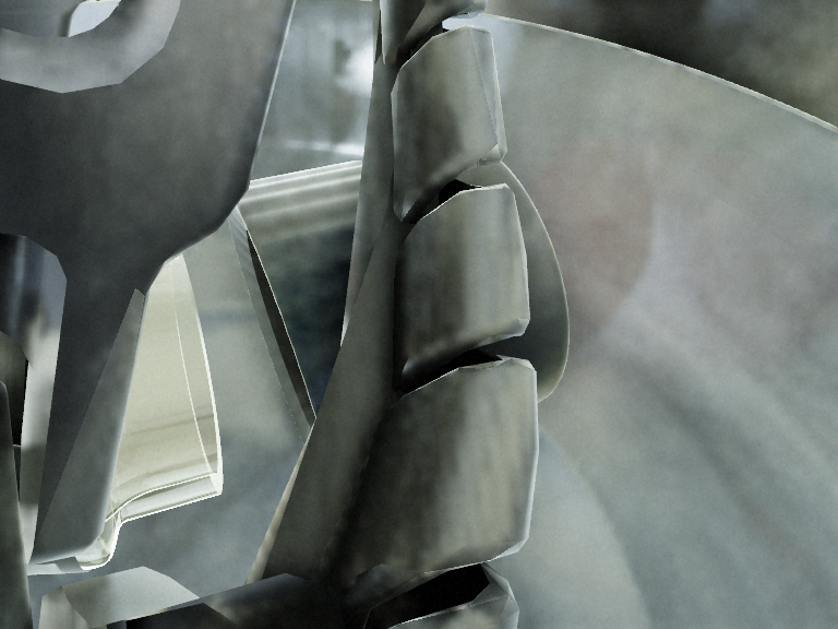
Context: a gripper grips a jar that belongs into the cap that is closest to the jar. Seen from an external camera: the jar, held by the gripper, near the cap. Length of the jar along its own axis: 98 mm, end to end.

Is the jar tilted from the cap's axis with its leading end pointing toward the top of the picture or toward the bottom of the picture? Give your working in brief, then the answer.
Leading end at [193, 363]
10 mm back along its center line: [105, 380]
If it were straight, that would be at [110, 391]
The difference has a component of 12.1 px toward the top of the picture
At about 8.33 px/mm, that's 12.1 / 8.33 = 1.5 mm
Its rear end leans asin(1.5 / 10) = 9° that way, so its leading end points toward the bottom of the picture
Answer: down

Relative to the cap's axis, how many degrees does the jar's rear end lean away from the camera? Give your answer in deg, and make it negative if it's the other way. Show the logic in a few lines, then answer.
Leading end at [193, 363]
10 mm back along its center line: [105, 380]
If it were straight, that would be at [110, 391]
The difference has a component of 2.4 px nearer to the camera
At about 1.7 px/mm, that's 2.4 / 1.7 = 1.4 mm
Its rear end leans asin(1.4 / 10) = 8° that way, so its leading end points further from the camera
Answer: -8
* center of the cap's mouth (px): [277, 348]
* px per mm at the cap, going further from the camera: 0.5
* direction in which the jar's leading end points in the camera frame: [0.89, -0.16, 0.43]
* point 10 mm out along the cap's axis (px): [203, 374]

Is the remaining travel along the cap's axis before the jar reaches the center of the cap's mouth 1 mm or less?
no
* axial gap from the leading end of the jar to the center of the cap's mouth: 10.5 mm
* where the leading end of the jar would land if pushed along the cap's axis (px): [274, 336]
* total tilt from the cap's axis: 12°
